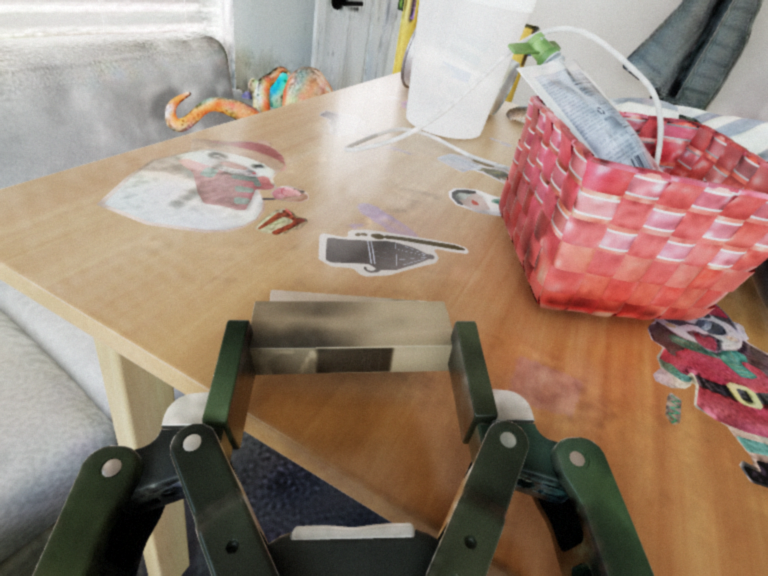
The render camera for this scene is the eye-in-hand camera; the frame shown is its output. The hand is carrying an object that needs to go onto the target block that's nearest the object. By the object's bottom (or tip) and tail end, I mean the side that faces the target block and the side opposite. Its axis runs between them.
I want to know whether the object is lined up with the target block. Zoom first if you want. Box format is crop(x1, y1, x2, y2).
crop(150, 180, 520, 550)
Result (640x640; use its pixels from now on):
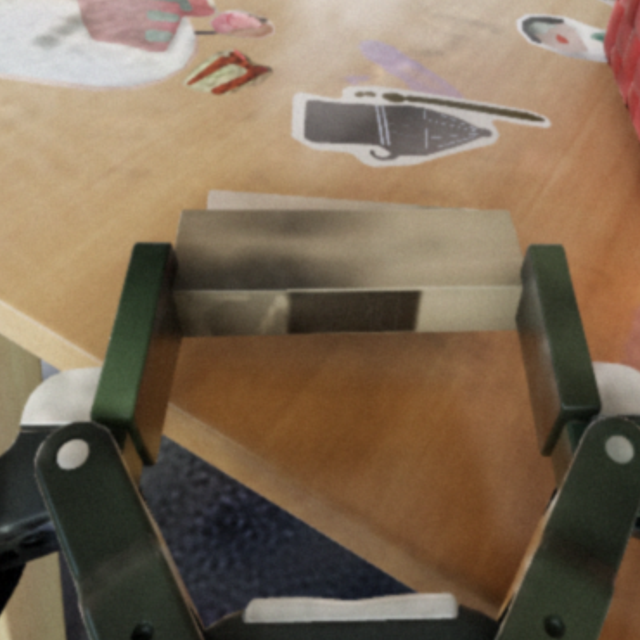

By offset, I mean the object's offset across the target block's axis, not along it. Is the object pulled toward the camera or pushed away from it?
pulled

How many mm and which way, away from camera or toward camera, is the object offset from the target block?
28.3 mm toward the camera.

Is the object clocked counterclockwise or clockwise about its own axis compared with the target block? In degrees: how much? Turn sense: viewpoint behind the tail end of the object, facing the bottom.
Counterclockwise, 0.8°

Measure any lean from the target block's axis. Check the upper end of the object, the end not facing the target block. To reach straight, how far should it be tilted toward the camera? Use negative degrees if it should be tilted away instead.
-1.5°

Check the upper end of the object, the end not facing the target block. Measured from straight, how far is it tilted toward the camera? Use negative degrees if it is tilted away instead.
1.5°
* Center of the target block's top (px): (350, 229)
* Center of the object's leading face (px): (349, 292)
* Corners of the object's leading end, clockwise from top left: (186, 255), (498, 253), (520, 331), (173, 339)
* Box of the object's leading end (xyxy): [173, 253, 520, 339]
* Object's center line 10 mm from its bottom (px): (351, 261)
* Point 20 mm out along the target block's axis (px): (361, 169)
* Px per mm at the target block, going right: 3.8
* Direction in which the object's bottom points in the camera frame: [-0.09, 0.76, 0.64]
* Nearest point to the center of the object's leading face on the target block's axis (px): (354, 211)
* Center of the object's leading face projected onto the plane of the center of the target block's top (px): (346, 310)
